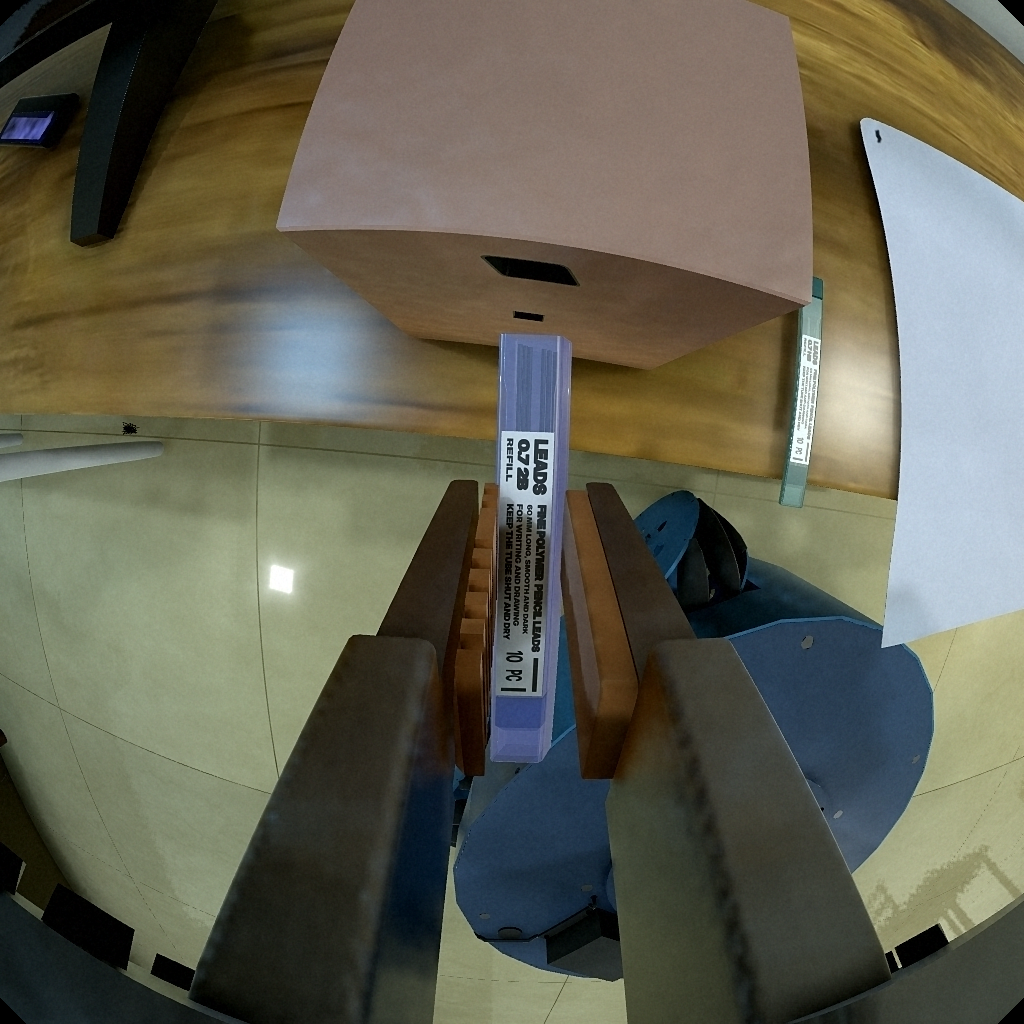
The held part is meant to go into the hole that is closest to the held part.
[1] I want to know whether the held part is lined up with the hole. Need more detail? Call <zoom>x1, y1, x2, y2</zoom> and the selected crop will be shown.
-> <zoom>300, 210, 730, 640</zoom>
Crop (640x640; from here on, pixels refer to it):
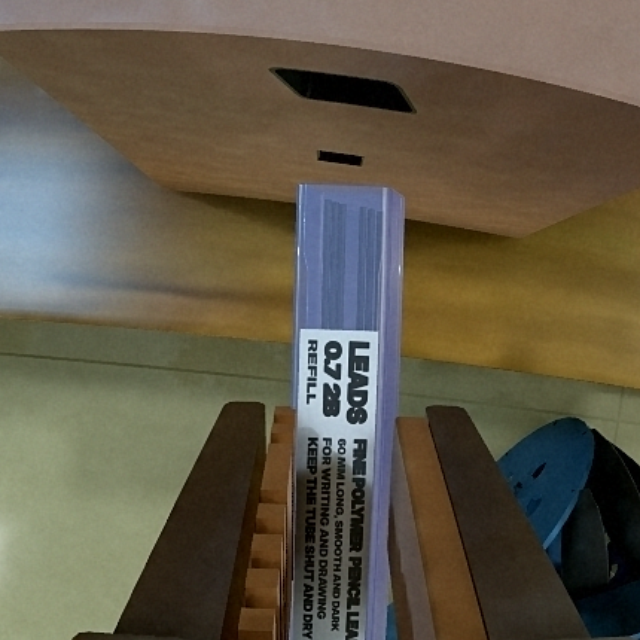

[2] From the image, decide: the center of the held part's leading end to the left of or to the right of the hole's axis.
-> Right

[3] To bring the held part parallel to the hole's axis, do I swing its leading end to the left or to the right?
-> Right

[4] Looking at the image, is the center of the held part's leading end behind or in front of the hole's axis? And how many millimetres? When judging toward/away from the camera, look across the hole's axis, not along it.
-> 2.0 mm behind

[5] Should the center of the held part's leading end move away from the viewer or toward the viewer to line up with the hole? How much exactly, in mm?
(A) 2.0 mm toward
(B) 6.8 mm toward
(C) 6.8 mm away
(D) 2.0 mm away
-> A
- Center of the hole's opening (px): (346, 90)
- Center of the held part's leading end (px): (352, 189)
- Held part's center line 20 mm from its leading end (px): (346, 393)
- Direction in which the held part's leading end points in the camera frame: [0.03, -0.99, -0.16]
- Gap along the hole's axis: 9.5 mm
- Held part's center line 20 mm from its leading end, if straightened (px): (324, 391)
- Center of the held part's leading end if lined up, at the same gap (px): (333, 182)
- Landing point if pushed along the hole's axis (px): (365, 99)
